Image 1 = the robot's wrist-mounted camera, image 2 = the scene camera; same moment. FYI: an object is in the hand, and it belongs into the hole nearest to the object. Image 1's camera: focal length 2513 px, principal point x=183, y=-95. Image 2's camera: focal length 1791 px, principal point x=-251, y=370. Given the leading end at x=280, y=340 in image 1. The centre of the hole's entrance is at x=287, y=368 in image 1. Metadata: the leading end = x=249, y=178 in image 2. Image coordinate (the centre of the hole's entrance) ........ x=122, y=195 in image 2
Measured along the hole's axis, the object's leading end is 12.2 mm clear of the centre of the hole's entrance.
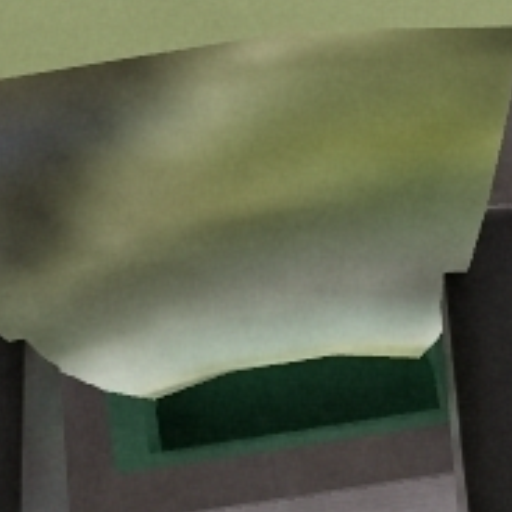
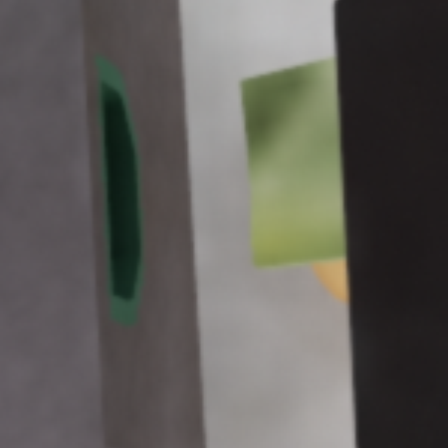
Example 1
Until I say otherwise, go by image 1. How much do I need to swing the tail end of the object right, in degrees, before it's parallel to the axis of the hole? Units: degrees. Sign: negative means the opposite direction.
0
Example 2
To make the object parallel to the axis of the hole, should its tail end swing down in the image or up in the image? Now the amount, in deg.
up, 2°
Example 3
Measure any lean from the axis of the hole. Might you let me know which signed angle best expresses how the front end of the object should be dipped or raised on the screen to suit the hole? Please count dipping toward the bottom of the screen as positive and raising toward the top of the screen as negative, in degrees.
+2°
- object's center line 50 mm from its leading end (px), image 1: x=228, y=208
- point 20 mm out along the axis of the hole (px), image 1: x=272, y=321
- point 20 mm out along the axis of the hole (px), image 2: x=334, y=163
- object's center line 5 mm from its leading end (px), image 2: x=303, y=169
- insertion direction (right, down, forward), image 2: [-0.85, 0.09, 0.52]
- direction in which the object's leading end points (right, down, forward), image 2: [-0.83, 0.10, 0.55]
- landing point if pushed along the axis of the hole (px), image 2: x=123, y=196
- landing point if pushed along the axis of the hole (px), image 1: x=289, y=368
